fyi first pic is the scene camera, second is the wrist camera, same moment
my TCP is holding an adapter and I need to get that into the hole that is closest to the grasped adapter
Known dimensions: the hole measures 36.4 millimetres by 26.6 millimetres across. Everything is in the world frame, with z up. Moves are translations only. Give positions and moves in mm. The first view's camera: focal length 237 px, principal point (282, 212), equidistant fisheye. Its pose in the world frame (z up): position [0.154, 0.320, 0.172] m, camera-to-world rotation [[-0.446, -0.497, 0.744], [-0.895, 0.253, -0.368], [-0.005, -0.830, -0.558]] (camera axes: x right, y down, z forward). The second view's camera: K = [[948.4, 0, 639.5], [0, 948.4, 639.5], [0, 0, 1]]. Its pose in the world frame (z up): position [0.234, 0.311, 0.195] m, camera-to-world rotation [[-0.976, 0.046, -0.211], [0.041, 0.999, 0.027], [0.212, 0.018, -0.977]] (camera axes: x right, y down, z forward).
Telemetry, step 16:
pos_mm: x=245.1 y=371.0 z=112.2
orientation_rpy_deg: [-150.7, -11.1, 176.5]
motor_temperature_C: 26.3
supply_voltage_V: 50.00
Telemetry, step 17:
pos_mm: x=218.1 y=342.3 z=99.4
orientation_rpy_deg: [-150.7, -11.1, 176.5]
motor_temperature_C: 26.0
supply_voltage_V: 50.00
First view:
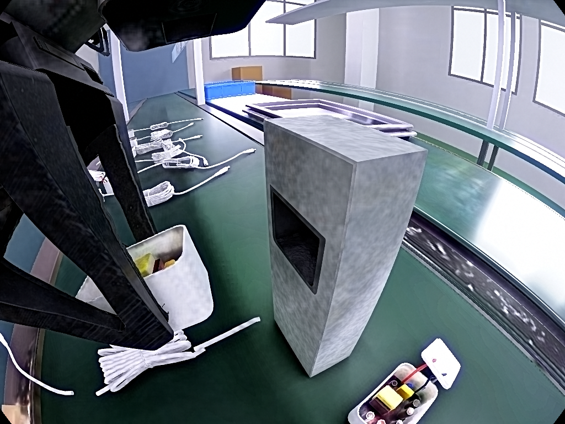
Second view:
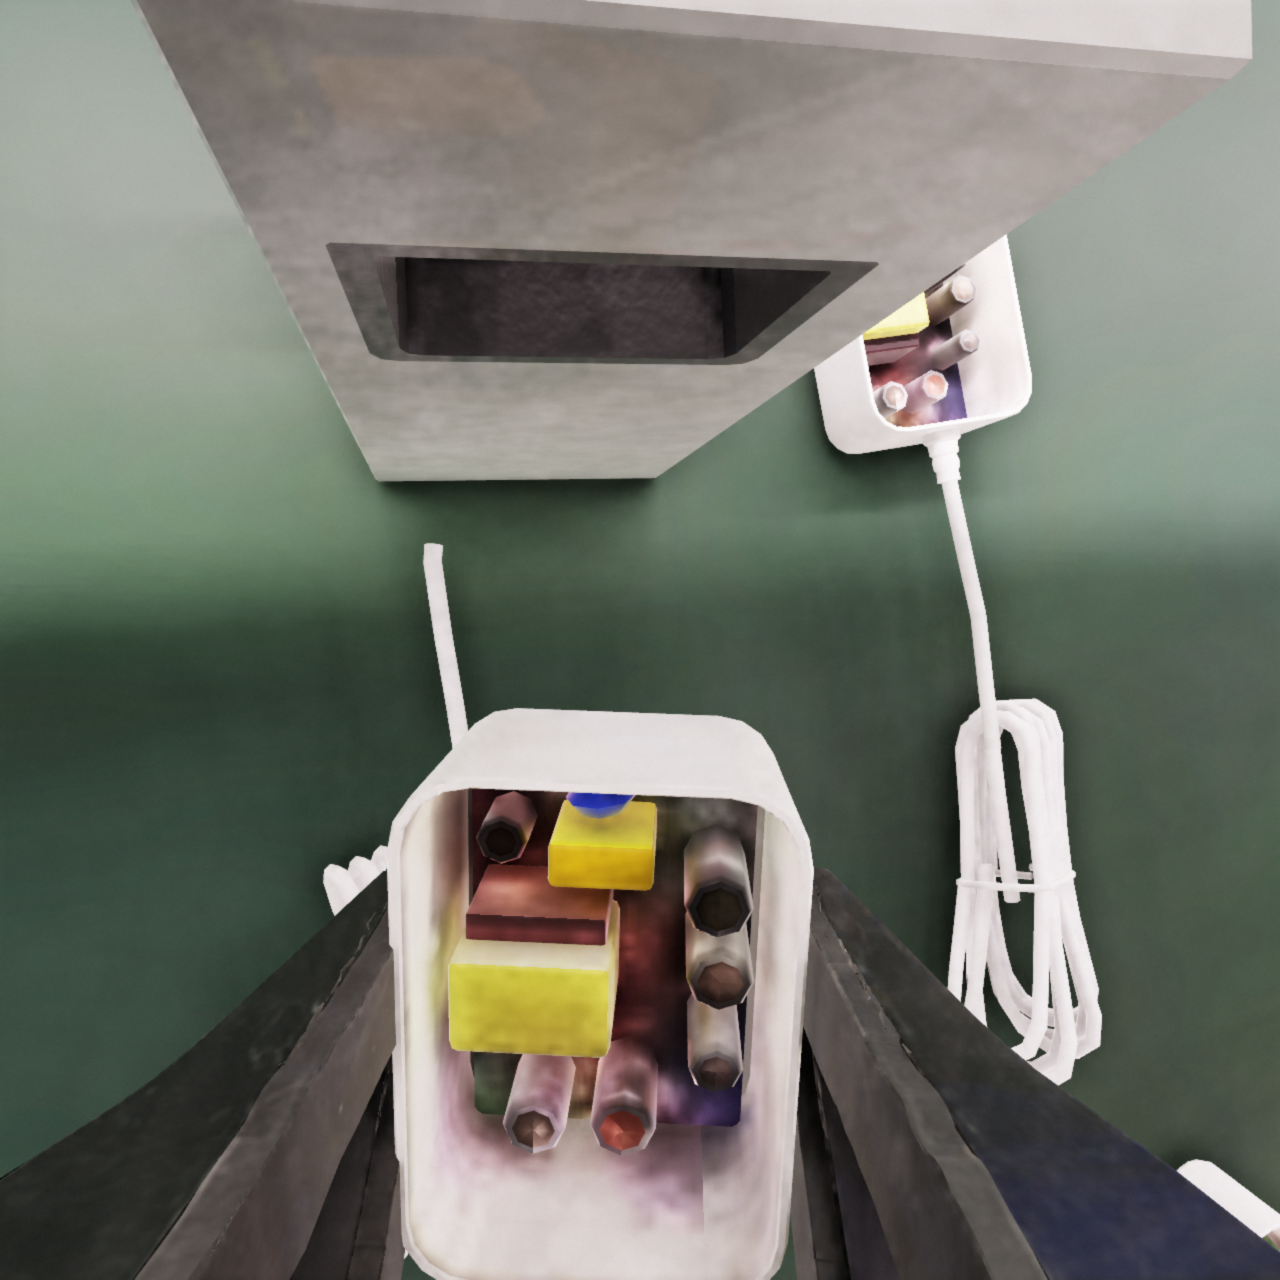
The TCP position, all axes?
x=218.1 y=342.3 z=99.4
